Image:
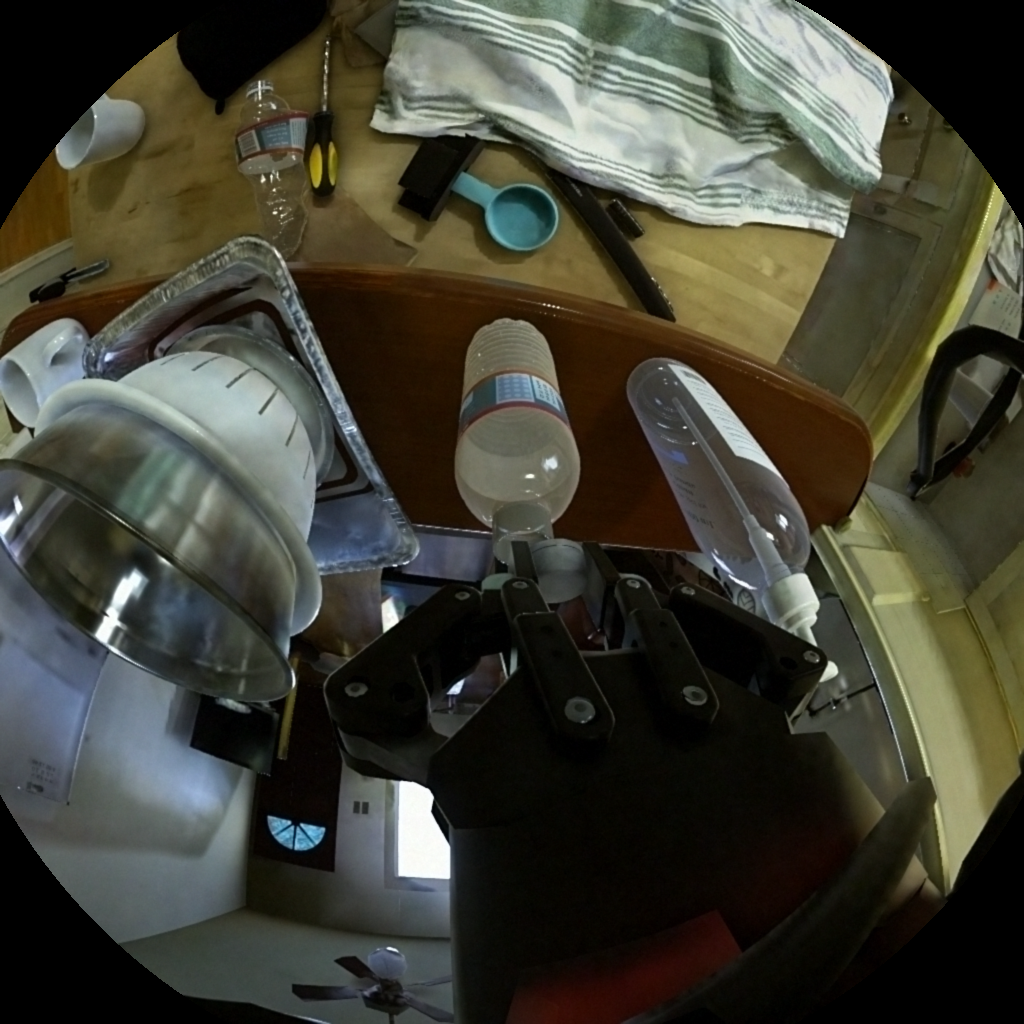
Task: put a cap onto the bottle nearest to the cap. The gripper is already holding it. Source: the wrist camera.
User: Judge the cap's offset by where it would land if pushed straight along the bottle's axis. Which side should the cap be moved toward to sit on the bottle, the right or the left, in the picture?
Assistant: left
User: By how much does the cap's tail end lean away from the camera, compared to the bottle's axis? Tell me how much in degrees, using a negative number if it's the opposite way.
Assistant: -0.6
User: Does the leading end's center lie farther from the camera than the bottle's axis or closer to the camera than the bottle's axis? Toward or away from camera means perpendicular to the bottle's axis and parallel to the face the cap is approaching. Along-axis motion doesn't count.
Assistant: farther
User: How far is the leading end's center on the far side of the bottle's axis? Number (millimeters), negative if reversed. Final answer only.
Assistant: 6.2
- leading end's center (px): (552, 558)
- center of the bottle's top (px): (523, 548)
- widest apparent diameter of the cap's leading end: 62 px
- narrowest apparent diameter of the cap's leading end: 37 px
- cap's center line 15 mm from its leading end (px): (557, 587)
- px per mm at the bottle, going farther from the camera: 1.5
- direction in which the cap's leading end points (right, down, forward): [-0.06, -0.71, 0.70]
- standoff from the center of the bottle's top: 1.8 mm
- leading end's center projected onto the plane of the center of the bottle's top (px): (552, 554)
